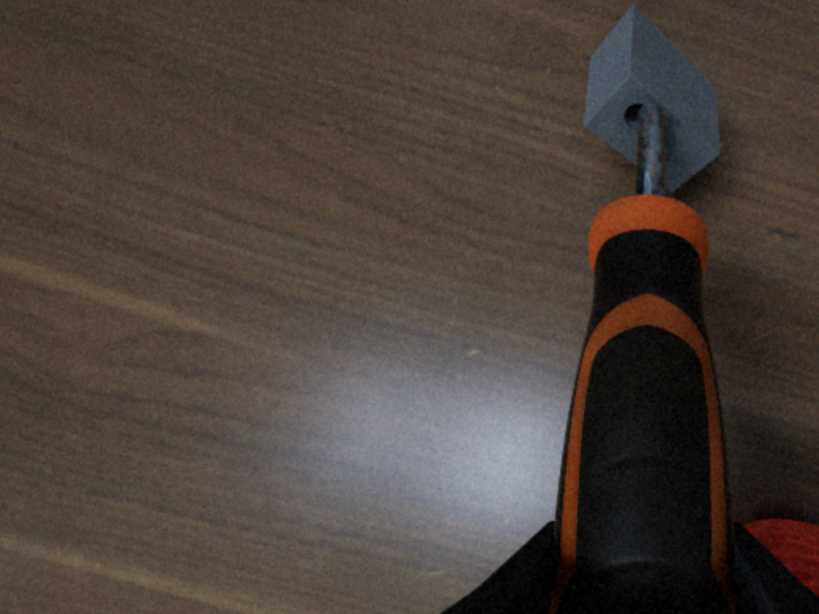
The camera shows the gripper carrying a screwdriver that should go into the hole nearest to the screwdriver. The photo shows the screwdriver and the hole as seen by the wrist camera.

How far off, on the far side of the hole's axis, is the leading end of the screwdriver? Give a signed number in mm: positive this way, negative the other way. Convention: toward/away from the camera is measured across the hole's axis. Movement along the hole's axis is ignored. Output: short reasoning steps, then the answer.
Leading end at [651, 115], hole at [639, 117]
Gap along the axis ≈ 4.2 mm
Pushed straight in, it lands at [651, 106]
Its miss has a component of 12.7 px nearer to the camera
Scale that way ≈ 2.87 px/mm
Offset = 12.7 / 2.87 = 4.4 mm
Answer: -4.4
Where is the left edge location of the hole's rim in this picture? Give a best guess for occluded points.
[623, 116]
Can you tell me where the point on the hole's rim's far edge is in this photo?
[638, 131]
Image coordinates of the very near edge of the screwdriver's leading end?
[651, 102]
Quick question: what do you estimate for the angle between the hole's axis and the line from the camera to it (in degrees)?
37°
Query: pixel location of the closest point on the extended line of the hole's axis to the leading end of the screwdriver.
[638, 126]
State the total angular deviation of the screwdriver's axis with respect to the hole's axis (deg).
0°
